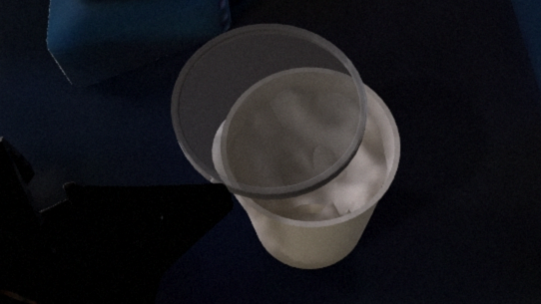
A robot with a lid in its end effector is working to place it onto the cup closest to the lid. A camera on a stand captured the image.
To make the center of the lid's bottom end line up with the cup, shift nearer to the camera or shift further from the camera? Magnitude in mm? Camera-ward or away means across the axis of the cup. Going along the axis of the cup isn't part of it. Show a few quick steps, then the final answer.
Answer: Leading end at (271, 111), cup at (311, 142)
Gap along the axis ≈ 16.5 mm
Pushed straight on, it lands at (273, 124)
Its miss has a component of 19.2 px further from the camera
Scale that way ≈ 1.41 px/mm
Offset = 19.2 / 1.41 = 13.6 mm
Answer: Nearer, 13.6 mm
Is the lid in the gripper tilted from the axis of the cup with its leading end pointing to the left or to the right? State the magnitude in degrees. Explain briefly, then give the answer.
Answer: Leading end at (271, 111)
10 mm back along its center line: (271, 102)
If it were straight, that would be at (270, 102)
The difference has a component of 0.3 px to the right
At about 1.72 px/mm, that's 0.3 / 1.72 = 0.2 mm
Its rear end leans asin(0.2 / 10) = 1° that way, so its leading end points to the left
Answer: Left, 1 deg
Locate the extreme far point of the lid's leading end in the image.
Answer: (269, 31)
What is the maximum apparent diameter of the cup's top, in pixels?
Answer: 181 px
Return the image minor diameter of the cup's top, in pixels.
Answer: 160 px
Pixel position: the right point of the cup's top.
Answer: (400, 139)
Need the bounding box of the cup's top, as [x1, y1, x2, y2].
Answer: [220, 66, 400, 227]
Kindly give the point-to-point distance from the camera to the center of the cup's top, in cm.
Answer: 36.2 cm
